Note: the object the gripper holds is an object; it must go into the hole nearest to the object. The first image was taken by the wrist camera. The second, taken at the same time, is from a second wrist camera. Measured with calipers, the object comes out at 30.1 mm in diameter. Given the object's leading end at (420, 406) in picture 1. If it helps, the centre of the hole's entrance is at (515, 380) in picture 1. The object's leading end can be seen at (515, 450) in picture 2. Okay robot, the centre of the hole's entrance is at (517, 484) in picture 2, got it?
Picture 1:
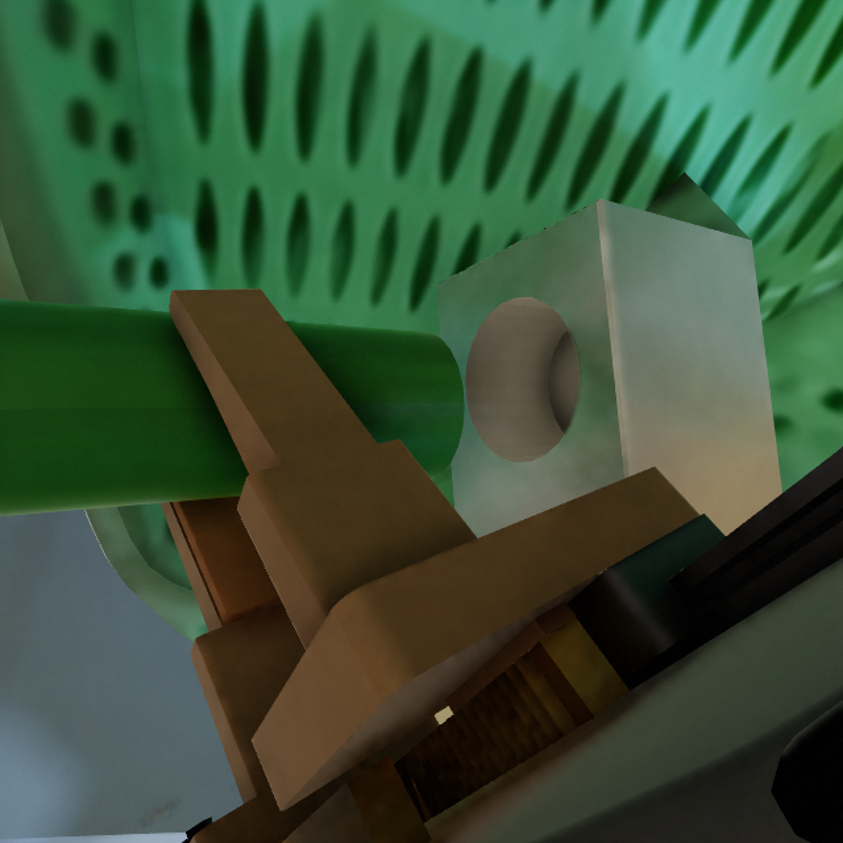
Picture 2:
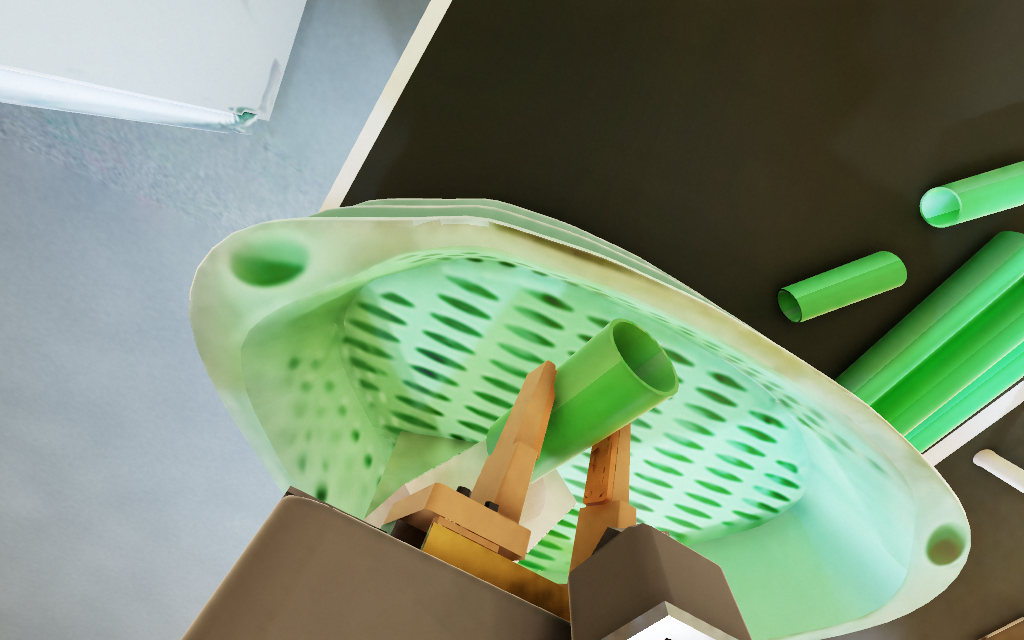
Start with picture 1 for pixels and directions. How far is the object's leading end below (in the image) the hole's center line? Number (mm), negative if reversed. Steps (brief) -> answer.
Leading end at (420, 406), hole at (515, 380)
Gap along the axis ≈ 15.2 mm
Pushed straight in, it lands at (478, 405)
Its miss has a component of 24.8 px toward the bottom of the picture
Scale that way ≈ 4.76 px/mm
Offset = 24.8 / 4.76 = 5.2 mm
=> 5.2
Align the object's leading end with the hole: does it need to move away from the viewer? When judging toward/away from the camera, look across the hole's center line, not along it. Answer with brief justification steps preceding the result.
Picture 1: leading end at (420, 406), hole at (515, 380)
Picture 2: leading end at (515, 450), hole at (517, 484)
Let g be the gap along the axis, d the offset away from picture 1's camera, and s the offset downward in picture 1
s ≈ 5.2 mm
In picture 1 it looks 19.2 mm out along the axis: 0.74 g + 0.68 d - 0.02 s = 19.2
In picture 2 it looks -12.3 mm across the axis (down is positive): -1.0 d - 0.07 s = -12.3
Solving: g = 15.1 mm, d = 11.9 mm
=> no
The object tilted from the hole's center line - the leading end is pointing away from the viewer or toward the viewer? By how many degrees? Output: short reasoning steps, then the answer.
If it were straight, the object would be seen about 57° from end-on
It's seen about 58° from end-on
Its tail end leans 58 - 57 = 1° away from the viewer, so its leading end points toward the viewer
=> toward, 1 deg
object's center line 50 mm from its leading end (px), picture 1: (153, 407)
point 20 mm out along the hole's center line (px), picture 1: (434, 379)
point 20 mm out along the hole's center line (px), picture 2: (542, 468)
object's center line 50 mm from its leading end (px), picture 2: (591, 393)
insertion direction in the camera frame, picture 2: [-0.55, 0.59, 0.59]
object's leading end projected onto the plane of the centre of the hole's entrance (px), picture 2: (497, 462)
